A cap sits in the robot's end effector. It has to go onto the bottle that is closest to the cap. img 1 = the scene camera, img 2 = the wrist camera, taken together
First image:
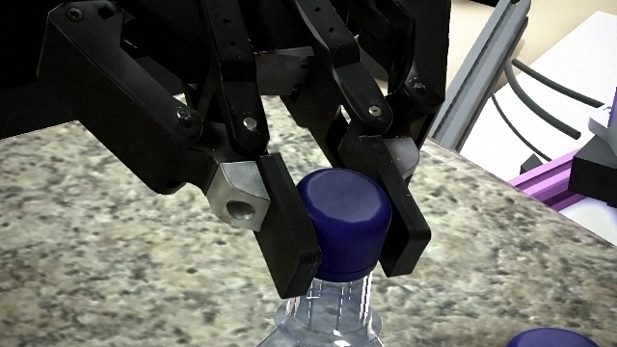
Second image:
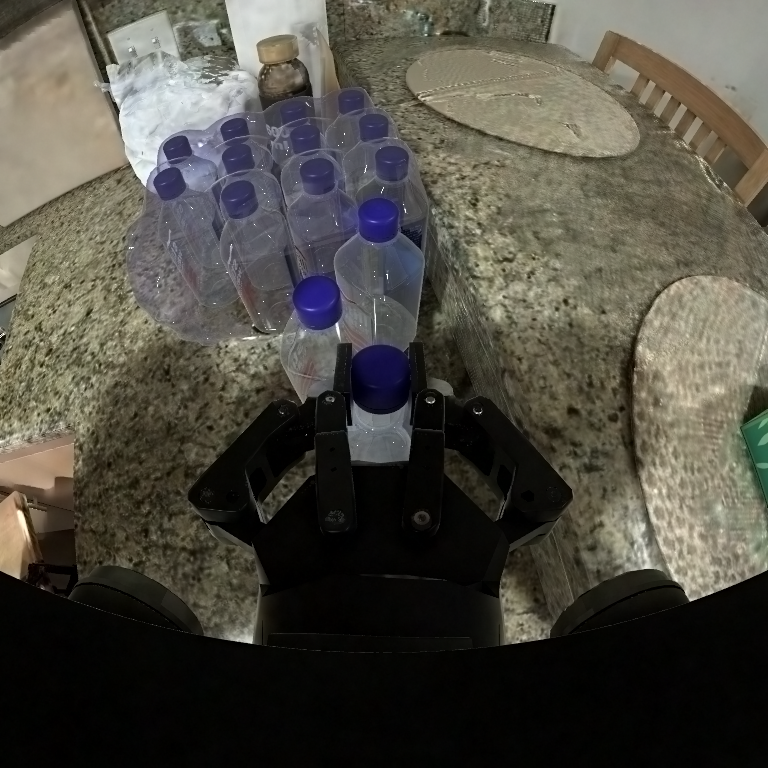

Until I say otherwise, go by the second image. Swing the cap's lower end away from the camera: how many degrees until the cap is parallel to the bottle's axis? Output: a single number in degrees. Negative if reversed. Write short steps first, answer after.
If it were straight, the cap would be seen about 23° from end-on
It's seen about 39° from end-on
Its upper end leans 39 - 23 = 16° away from the camera, so its lower end points towards the camera
So: +16

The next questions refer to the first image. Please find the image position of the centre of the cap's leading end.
[329, 247]

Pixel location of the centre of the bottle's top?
[333, 266]

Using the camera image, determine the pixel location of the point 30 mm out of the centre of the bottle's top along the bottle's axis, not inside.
[343, 175]

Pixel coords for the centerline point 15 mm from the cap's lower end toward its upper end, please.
[340, 210]

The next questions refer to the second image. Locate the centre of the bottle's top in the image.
[377, 394]

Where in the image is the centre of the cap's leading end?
[381, 391]

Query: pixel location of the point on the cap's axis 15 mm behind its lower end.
[380, 371]

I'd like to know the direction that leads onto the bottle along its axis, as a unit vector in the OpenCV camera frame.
[0.00, 0.40, 0.91]

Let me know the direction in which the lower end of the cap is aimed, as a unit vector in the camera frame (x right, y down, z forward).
[0.01, 0.64, 0.77]

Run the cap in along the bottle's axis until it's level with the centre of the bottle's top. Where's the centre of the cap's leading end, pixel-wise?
[381, 395]

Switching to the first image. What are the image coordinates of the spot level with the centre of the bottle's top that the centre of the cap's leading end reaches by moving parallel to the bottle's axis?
[327, 266]
